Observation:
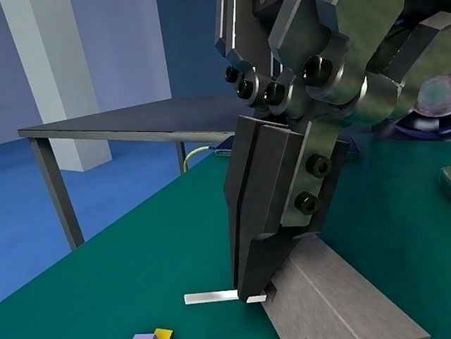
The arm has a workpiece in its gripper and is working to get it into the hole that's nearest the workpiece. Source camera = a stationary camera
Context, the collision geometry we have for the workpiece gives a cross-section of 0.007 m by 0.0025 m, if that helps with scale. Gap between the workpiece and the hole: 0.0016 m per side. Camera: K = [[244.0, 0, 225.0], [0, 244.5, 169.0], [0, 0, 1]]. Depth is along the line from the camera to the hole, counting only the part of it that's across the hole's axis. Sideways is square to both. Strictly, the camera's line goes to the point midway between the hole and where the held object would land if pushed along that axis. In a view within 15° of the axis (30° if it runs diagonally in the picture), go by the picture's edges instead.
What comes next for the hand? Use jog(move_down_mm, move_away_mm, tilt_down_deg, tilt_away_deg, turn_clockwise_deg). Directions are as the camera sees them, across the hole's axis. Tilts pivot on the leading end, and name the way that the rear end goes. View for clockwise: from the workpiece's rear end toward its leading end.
jog(-1.4, -1.4, -2, -2, 1)
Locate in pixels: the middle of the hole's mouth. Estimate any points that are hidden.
(268, 286)
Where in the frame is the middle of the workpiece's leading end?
(261, 290)
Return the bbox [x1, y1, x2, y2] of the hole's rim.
[259, 269, 277, 303]
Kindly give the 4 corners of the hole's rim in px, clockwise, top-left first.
(264, 269), (277, 290), (272, 303), (259, 282)
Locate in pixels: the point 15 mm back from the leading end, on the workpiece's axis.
(223, 294)
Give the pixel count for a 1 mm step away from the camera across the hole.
1.5
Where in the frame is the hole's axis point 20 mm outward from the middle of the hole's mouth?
(217, 287)
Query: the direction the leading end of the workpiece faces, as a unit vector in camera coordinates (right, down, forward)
[0.93, 0.10, 0.36]
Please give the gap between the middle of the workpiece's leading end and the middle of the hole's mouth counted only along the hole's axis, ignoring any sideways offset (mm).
2.2
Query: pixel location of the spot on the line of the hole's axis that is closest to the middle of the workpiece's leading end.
(262, 286)
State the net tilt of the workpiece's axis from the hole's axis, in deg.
2.8
